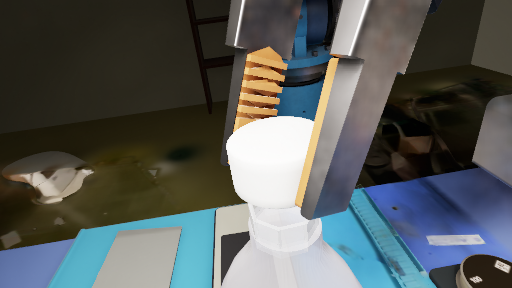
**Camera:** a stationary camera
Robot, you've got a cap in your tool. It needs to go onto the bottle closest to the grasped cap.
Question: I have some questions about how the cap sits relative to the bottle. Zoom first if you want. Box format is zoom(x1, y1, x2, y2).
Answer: zoom(200, 120, 360, 280)
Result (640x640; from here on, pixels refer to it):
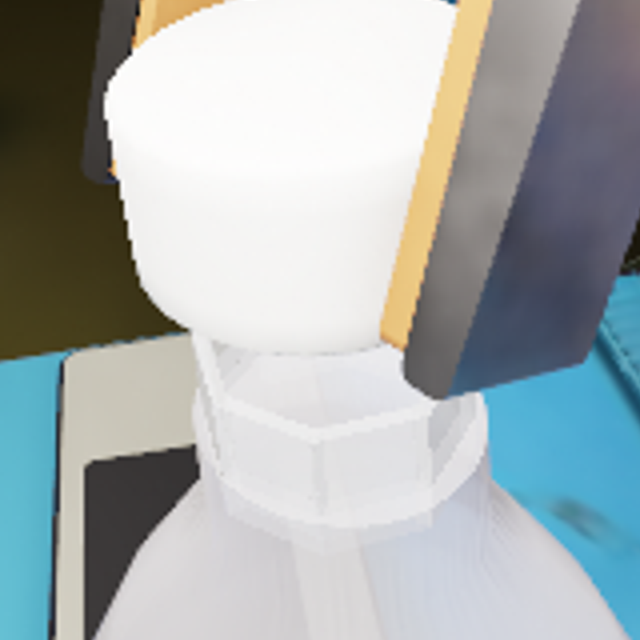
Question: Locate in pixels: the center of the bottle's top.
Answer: [330, 338]
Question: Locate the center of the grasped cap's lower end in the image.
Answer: [322, 239]
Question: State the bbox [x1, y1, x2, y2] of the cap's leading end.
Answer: [137, 143, 515, 366]
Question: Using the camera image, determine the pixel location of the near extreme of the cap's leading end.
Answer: [334, 365]
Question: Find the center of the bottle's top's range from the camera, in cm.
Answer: 10.4 cm
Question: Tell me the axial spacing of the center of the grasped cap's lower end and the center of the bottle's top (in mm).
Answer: 12 mm
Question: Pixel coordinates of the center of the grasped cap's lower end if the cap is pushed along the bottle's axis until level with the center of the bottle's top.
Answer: [333, 359]
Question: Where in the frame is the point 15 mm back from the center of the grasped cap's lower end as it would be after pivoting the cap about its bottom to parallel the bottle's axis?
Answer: [307, 73]
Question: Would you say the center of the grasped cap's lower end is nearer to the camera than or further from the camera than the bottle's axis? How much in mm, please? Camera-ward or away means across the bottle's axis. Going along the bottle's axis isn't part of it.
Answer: nearer, 3 mm
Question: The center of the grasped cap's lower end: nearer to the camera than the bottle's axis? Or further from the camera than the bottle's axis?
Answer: nearer
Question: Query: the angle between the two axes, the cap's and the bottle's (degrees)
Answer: 1°
